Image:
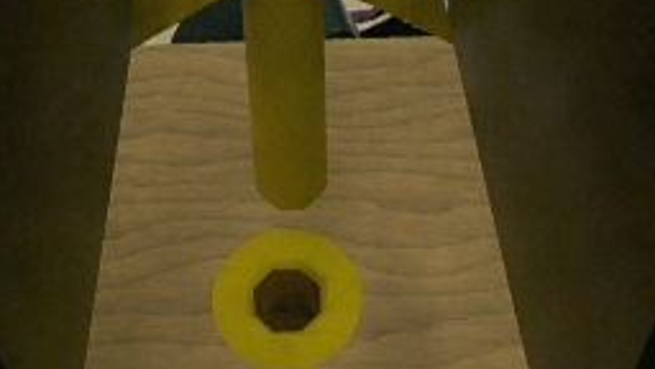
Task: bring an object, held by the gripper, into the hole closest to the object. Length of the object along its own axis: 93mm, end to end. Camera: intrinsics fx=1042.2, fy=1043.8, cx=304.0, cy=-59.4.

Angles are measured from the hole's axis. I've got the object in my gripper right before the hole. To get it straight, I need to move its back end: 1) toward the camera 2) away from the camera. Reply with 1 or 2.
1
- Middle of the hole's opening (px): (286, 296)
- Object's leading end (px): (292, 191)
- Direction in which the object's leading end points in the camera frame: [0.03, 0.87, 0.50]

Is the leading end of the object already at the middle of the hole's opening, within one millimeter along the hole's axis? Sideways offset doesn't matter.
No
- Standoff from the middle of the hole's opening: 29.7 mm
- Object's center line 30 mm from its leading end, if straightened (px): (284, 53)
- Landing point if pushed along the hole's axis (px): (297, 294)
